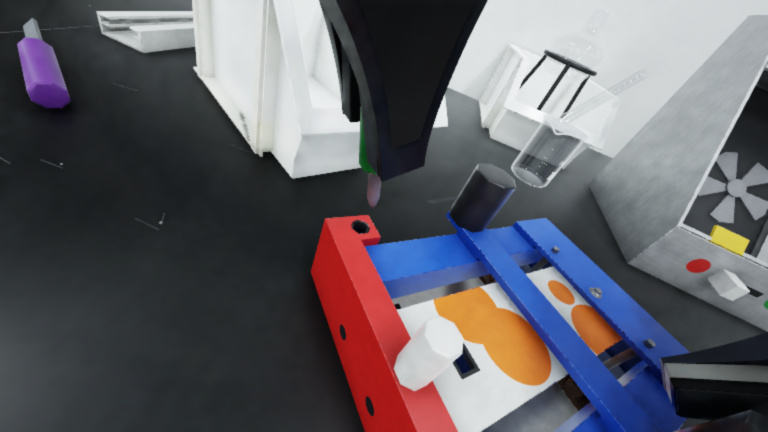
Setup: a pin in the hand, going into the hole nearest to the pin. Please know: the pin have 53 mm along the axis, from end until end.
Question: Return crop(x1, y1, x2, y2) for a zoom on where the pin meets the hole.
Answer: crop(330, 140, 430, 240)
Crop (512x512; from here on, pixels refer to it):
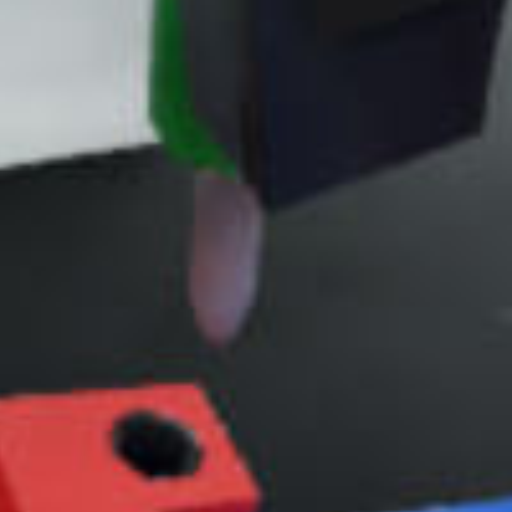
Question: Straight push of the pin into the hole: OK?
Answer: Not yet. Tilt the pin's upper end 12° to the right and 7° away from the viewer, pivoting on its bottom. Shift the pin 1.6 mm to the left and 8.9 mm toward the viewer. Then guide it straight in.
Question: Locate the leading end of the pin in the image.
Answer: (218, 333)
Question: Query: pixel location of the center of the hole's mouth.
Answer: (157, 444)
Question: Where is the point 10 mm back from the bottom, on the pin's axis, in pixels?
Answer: (224, 255)
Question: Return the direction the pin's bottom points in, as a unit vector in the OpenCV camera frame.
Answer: [-0.09, 0.70, 0.71]
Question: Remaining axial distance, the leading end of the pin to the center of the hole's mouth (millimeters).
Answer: 8.4 mm
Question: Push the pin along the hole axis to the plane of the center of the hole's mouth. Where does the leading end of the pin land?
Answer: (193, 395)
